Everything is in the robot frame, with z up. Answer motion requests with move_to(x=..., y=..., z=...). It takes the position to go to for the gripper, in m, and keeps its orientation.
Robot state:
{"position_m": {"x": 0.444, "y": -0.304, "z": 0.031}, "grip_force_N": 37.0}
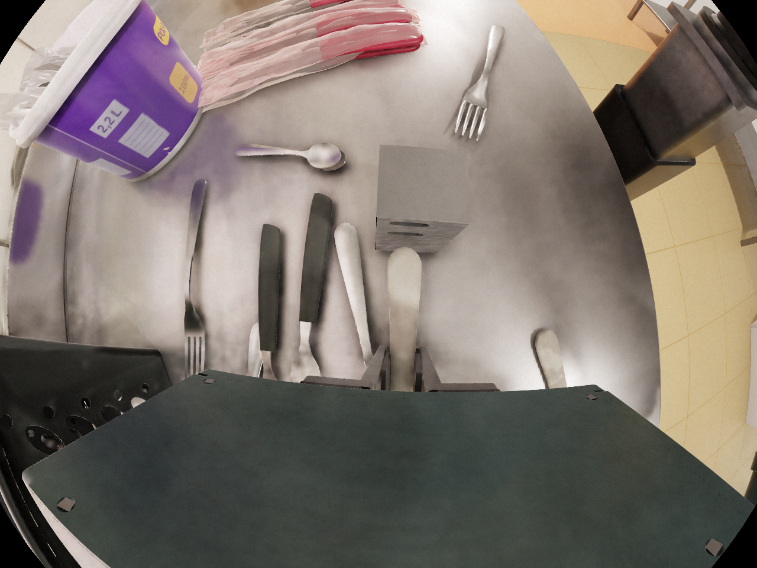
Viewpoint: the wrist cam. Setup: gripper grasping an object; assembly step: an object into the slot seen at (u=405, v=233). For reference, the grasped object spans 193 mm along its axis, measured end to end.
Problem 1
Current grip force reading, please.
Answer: 37.0 N
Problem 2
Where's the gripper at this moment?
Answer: {"x": 0.444, "y": -0.304, "z": 0.031}
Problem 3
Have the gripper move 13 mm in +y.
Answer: move_to(x=0.444, y=-0.291, z=0.031)
